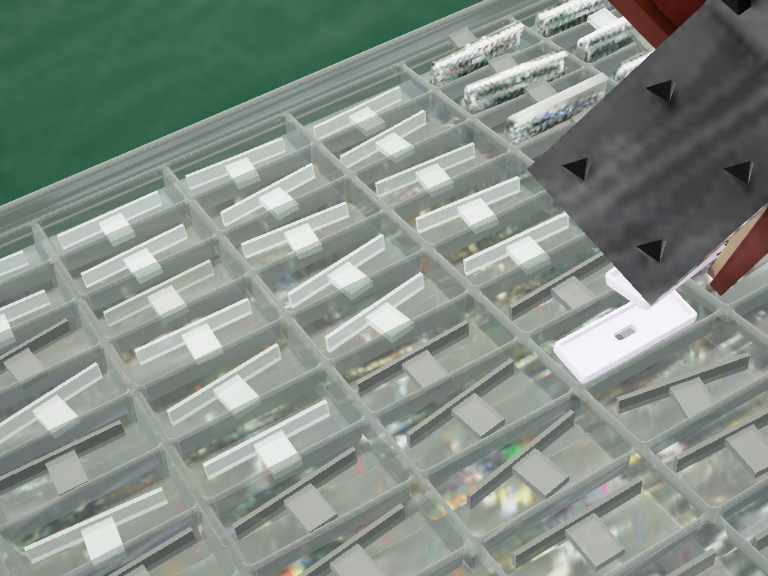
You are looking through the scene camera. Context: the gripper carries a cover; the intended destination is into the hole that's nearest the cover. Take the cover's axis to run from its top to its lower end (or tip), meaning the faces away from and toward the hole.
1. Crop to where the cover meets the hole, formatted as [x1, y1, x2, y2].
[328, 50, 768, 490]
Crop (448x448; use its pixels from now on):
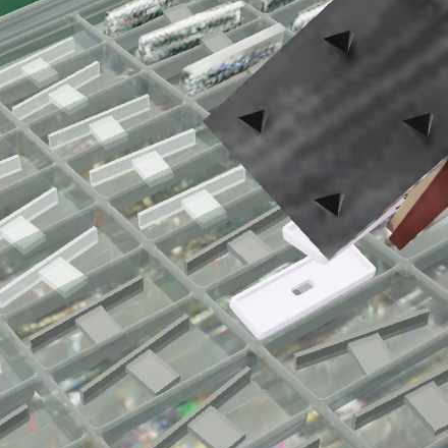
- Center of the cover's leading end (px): (364, 205)
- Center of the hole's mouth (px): (364, 330)
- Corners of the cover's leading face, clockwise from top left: (281, 238), (402, 147), (447, 173), (324, 268)
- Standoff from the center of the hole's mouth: 36.5 mm
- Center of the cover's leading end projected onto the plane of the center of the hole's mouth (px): (365, 331)
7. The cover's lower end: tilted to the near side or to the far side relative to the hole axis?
Far side
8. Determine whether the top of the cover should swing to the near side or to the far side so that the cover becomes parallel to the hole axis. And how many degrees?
6.3° to the far side
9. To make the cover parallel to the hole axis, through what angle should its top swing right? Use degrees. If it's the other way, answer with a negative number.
0.6
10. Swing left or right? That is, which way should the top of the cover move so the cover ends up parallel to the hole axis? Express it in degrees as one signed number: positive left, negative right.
-0.6
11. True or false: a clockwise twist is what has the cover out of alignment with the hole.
False
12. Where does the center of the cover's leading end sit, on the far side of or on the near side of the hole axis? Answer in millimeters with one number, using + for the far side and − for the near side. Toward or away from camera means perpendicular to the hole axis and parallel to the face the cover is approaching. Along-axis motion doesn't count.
-0.3
